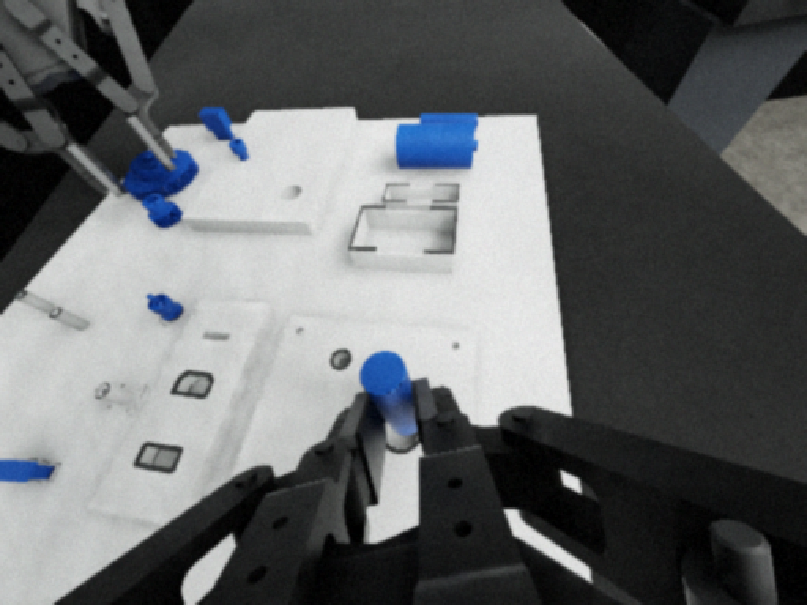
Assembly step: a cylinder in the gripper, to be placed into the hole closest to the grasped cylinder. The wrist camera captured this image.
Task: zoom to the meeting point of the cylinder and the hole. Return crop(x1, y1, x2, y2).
crop(350, 330, 510, 490)
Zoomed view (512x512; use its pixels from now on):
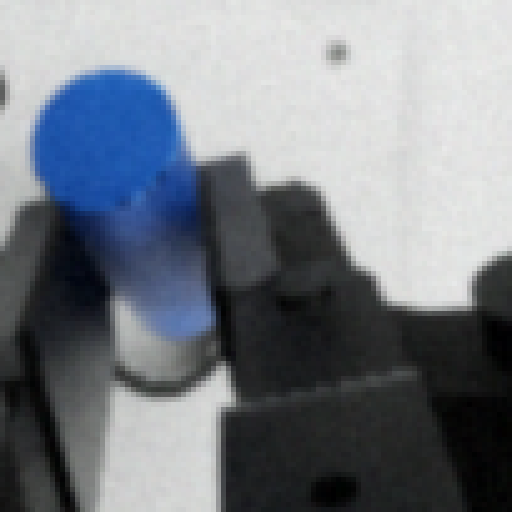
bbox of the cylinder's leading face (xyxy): [124, 228, 234, 341]
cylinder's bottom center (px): (178, 283)
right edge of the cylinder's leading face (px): (234, 280)
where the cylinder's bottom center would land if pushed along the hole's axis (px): (185, 295)
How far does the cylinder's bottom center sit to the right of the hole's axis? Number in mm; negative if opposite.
3.4
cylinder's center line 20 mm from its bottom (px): (153, 233)
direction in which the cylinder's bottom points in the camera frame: [0.17, 0.60, 0.78]
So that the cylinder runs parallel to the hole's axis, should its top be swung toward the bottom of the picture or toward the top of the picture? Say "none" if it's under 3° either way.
down
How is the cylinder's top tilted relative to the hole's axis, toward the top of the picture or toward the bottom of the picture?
up
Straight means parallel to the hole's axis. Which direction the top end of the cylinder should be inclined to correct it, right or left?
It should be inclined to the right.
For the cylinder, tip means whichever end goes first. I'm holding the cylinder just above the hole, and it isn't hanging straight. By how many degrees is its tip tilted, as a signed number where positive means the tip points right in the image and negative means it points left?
3°
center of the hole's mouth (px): (162, 318)
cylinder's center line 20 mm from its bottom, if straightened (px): (162, 250)
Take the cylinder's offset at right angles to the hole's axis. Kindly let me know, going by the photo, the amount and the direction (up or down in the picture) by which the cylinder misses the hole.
Up, 3.1 mm
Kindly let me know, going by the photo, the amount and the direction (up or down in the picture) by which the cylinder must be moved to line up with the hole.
Down, 3.1 mm
